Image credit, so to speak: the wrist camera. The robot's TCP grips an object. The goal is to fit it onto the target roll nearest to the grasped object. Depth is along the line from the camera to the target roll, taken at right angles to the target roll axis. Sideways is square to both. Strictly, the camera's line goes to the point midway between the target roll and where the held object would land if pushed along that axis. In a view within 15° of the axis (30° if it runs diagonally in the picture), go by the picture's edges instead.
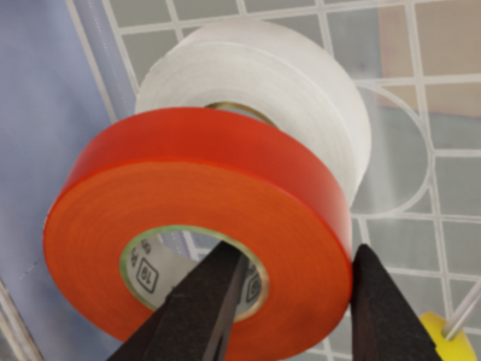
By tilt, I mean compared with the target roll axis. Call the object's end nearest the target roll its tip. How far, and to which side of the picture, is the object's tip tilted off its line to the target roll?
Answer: 16° to the left
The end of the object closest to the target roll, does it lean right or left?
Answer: It leans left.
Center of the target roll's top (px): (237, 153)
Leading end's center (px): (207, 221)
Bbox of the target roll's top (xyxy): [133, 40, 358, 249]
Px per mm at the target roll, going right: 3.3
